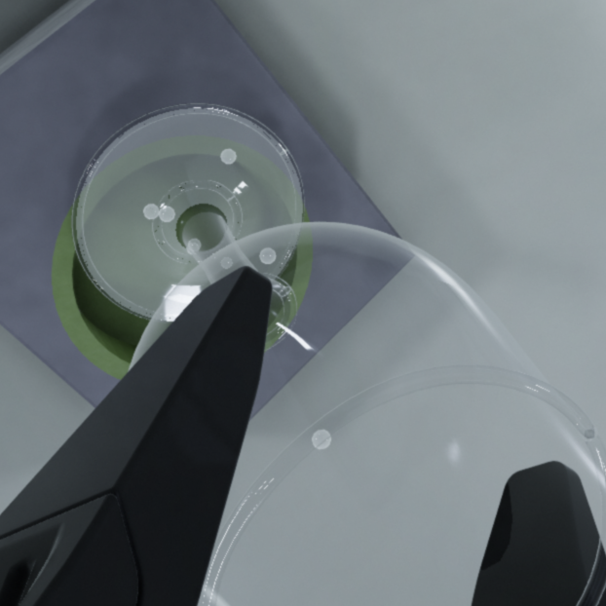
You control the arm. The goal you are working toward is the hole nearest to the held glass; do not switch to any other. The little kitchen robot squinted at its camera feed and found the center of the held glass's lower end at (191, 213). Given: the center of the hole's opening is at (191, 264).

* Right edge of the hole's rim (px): (297, 249)
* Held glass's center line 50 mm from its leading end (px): (242, 289)
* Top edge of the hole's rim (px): (186, 154)
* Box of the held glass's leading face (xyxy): [71, 102, 301, 319]
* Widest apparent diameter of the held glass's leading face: 235 px
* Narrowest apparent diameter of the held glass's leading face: 212 px
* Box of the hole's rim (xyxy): [72, 153, 297, 371]
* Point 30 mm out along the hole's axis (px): (226, 299)
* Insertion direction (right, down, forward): [-0.48, -0.16, 0.86]
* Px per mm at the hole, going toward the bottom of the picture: 3.8
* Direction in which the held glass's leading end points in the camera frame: [-0.42, -0.25, 0.87]
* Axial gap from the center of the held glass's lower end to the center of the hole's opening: 4.7 mm
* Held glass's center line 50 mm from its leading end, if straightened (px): (258, 267)
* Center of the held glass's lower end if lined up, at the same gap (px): (196, 269)
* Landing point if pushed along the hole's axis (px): (186, 209)

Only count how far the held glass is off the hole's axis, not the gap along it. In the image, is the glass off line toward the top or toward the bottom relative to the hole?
Toward the top

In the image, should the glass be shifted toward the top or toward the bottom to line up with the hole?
Toward the bottom
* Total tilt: 6 degrees
